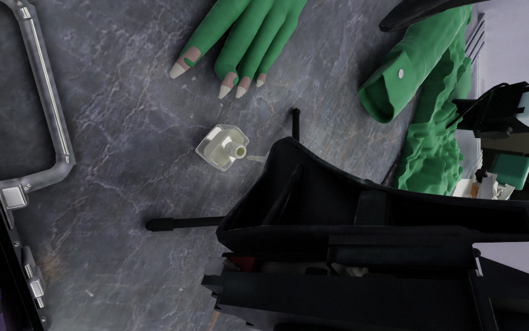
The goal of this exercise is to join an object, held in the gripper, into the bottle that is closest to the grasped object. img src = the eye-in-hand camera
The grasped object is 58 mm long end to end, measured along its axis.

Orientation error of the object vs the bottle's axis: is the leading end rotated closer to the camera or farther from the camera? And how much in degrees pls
0°
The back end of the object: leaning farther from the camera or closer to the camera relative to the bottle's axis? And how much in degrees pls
0°
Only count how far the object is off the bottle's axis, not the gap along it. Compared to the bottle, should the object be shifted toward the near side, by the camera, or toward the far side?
Toward the near side, 2.8 mm.
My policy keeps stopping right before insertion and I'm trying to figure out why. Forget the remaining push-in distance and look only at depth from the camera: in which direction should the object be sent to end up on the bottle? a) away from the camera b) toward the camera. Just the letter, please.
b
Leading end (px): [248, 157]
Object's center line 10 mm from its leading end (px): [256, 158]
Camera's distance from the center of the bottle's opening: 20.4 cm
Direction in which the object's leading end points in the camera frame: [-0.67, -0.10, 0.73]
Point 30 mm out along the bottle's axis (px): [265, 159]
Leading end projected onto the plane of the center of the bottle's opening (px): [242, 155]
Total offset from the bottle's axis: 3.7 mm
